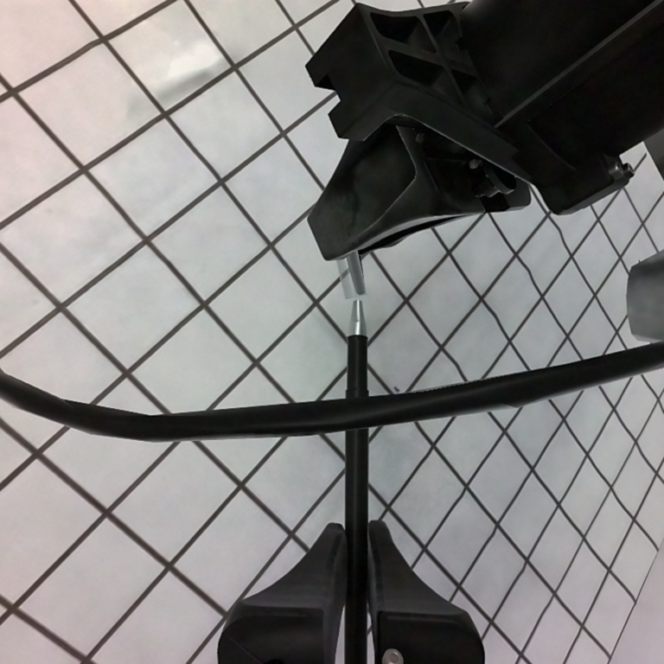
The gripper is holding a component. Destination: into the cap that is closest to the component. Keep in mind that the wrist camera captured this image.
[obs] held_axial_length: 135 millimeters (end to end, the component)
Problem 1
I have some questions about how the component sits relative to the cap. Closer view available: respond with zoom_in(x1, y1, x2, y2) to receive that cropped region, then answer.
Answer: zoom_in(310, 250, 420, 360)
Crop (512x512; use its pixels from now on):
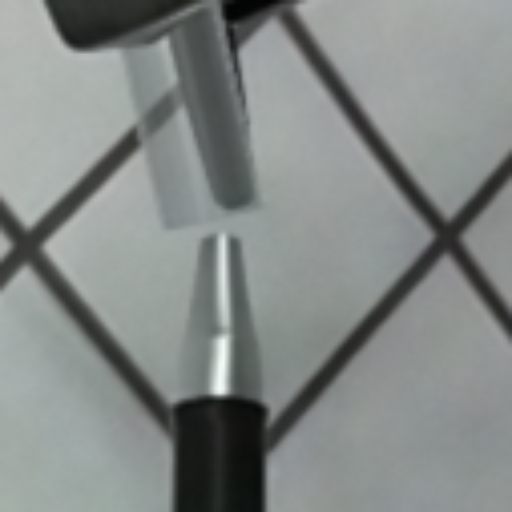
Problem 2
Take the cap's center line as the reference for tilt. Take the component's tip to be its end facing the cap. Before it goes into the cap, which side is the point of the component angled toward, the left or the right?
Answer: It's angled toward the right.
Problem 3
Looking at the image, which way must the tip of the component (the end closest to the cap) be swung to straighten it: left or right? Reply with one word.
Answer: left
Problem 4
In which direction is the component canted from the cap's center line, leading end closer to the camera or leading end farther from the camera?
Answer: Farther
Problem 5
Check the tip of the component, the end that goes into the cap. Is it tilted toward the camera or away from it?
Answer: Away from it
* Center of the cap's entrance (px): (213, 220)
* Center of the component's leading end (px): (220, 238)
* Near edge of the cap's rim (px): (213, 220)
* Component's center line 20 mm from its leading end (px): (219, 460)
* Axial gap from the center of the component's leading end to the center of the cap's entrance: 2 mm
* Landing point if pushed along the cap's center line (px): (216, 220)
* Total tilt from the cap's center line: 23°
